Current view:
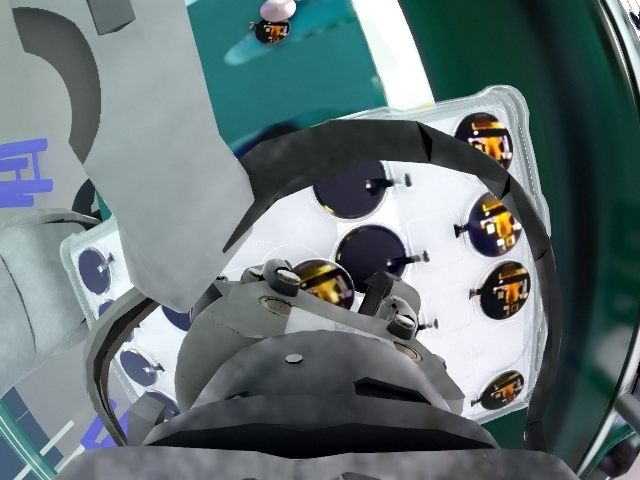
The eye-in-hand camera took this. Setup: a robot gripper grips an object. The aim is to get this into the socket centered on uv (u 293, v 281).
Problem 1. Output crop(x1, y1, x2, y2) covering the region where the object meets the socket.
crop(200, 200, 390, 390)
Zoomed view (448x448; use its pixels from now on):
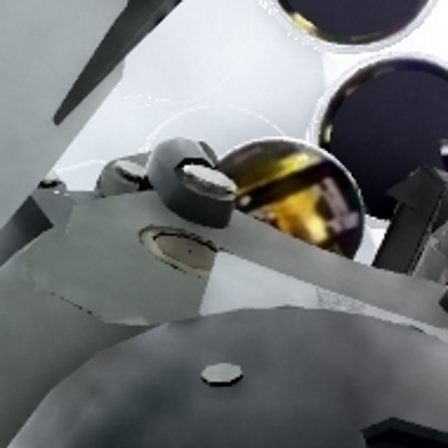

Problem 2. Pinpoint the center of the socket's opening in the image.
(219, 193)

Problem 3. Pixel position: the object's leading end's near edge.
(307, 141)

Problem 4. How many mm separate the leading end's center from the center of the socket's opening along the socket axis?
4.0 mm

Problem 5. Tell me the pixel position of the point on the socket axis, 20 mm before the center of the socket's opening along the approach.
(206, 221)

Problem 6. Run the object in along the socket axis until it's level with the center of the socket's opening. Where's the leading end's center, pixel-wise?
(280, 212)

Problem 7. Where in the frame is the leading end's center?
(279, 217)
